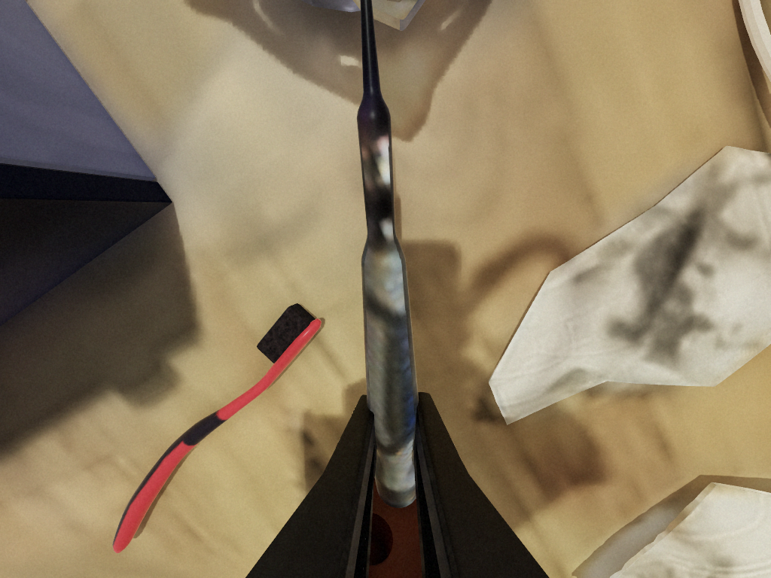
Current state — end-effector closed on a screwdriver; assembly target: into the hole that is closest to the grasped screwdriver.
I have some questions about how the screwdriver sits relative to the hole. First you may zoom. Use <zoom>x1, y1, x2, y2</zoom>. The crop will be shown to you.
<zoom>190, 228, 540, 578</zoom>
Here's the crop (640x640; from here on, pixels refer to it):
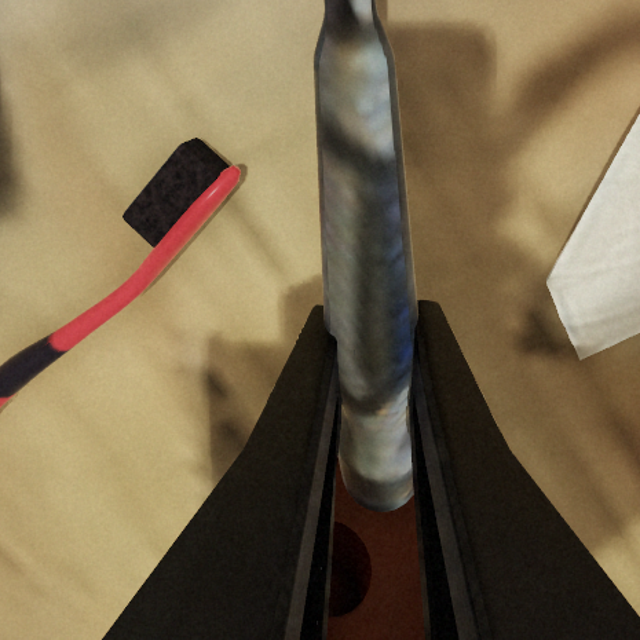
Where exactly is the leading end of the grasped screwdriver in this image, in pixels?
(381, 467)
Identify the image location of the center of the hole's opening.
(328, 564)
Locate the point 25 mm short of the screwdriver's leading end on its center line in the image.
(376, 393)
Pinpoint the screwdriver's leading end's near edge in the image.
(373, 511)
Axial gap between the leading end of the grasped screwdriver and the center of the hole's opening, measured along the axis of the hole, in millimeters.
26 mm
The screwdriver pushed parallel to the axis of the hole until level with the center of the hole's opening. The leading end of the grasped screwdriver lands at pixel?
(359, 555)
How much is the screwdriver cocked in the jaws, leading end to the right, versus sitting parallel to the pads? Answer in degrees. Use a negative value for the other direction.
3
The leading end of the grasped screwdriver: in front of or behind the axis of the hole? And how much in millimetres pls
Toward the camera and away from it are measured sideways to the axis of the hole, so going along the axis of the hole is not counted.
4 mm behind
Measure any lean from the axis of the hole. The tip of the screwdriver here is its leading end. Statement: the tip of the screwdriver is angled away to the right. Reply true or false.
true
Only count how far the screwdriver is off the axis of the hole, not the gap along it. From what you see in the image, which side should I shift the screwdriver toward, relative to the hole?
The left
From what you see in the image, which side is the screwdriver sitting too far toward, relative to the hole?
The right
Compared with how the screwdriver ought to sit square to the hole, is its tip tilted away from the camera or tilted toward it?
Away from the camera
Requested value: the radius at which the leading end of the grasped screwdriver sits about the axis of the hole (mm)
7
